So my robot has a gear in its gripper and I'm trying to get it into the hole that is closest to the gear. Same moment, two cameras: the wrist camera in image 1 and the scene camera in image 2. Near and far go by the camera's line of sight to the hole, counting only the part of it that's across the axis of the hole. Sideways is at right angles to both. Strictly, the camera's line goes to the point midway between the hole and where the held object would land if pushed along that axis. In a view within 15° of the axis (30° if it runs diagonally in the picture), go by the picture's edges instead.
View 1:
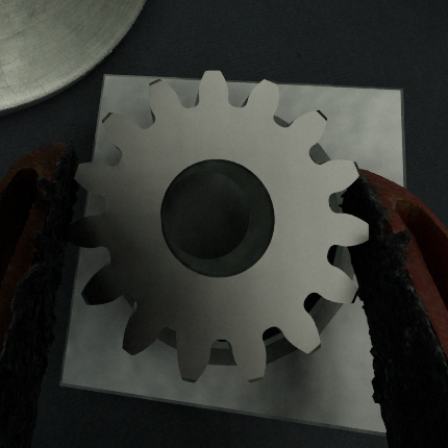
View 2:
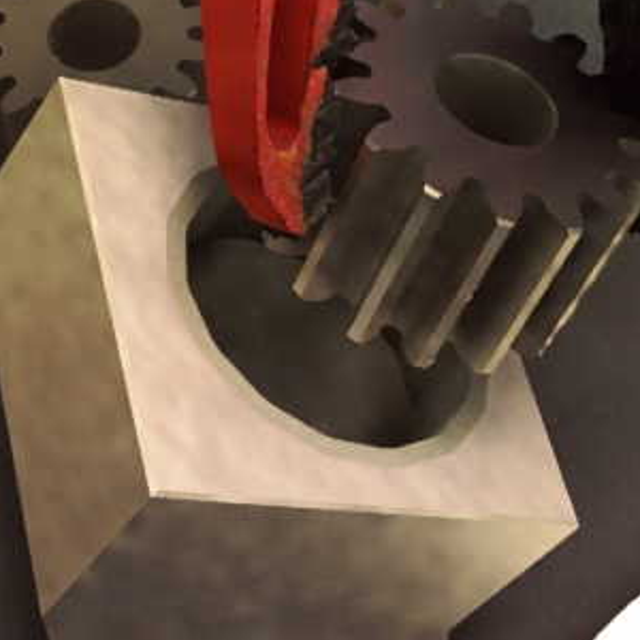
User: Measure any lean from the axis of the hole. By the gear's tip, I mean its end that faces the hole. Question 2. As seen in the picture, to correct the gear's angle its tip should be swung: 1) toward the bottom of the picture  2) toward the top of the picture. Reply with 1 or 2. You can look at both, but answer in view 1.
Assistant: 1
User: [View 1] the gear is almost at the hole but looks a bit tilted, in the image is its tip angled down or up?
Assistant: its tip is angled up.
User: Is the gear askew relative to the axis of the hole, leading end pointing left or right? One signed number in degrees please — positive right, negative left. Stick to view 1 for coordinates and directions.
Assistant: -8.9
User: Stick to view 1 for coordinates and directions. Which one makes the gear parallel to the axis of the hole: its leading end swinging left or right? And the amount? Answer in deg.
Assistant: 8.9° right
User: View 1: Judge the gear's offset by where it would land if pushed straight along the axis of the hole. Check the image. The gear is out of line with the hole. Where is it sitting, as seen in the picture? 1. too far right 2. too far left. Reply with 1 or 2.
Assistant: 2
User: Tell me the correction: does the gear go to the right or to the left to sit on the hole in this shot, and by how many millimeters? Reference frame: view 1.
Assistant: To the right, 3.1 millimeters
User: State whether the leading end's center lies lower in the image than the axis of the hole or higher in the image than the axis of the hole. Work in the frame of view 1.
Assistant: higher
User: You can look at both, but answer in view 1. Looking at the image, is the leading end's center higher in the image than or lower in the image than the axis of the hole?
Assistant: higher
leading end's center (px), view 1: (206, 214)
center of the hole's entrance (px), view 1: (229, 227)
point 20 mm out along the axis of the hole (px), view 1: (221, 217)
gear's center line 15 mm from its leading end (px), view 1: (212, 215)
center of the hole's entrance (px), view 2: (333, 304)
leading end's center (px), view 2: (415, 246)
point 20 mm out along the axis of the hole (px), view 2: (416, 213)
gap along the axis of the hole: 14.8 mm
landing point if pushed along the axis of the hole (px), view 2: (354, 311)
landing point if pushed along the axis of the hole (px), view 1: (214, 222)
